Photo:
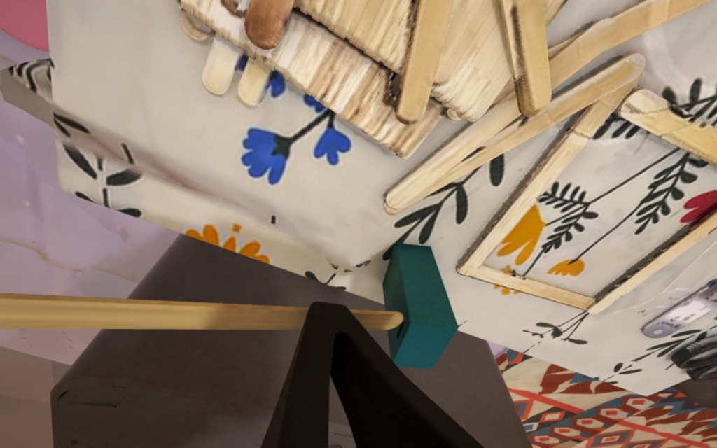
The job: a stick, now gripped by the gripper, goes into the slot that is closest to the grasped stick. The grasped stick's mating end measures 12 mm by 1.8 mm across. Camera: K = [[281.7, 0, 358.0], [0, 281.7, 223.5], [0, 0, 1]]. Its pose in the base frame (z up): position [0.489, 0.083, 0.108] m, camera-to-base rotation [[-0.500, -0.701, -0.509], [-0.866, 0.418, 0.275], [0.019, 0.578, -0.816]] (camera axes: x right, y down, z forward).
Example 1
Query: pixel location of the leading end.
[400, 321]

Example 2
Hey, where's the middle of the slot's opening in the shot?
[400, 329]

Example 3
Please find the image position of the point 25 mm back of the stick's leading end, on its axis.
[354, 320]

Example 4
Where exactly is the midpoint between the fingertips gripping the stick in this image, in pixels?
[324, 315]

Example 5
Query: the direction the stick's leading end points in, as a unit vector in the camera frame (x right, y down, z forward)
[0.84, 0.19, 0.51]

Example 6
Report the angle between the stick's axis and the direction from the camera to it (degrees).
49

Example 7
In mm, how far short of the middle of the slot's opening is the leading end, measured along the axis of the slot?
2 mm

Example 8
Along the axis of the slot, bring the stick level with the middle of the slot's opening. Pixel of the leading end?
[404, 321]

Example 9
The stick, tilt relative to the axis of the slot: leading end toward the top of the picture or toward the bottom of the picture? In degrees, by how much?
3 deg up

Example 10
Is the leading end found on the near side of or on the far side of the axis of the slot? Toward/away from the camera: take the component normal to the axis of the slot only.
near side

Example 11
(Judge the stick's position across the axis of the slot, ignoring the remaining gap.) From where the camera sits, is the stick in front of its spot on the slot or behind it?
in front

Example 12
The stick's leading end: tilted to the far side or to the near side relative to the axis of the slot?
far side

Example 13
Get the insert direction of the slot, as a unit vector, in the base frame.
[-0.63, -0.77, 0.00]

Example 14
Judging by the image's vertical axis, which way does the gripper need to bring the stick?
Down

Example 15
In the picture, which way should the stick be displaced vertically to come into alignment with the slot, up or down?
Down

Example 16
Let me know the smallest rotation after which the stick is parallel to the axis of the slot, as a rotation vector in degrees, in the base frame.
[-13, 11, 18]

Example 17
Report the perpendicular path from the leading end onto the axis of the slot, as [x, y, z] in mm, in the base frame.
[-6.0, 5.0, -1.2]
